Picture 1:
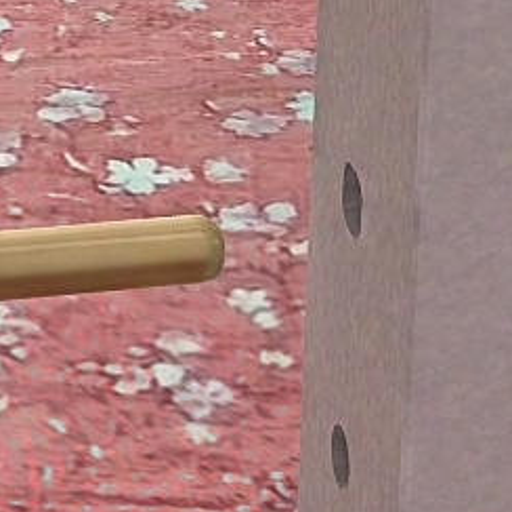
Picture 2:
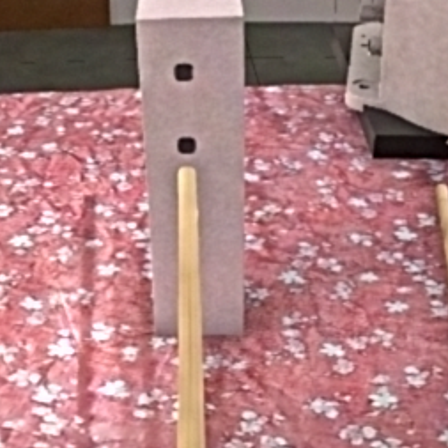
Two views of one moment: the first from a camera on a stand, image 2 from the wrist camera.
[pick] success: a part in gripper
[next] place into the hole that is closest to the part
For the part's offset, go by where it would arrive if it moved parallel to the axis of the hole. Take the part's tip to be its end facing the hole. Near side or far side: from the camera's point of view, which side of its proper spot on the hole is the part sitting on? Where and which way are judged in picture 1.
Far side

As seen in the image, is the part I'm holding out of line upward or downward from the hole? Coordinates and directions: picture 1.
downward

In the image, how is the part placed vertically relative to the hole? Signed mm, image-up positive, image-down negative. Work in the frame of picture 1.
-3.9 mm
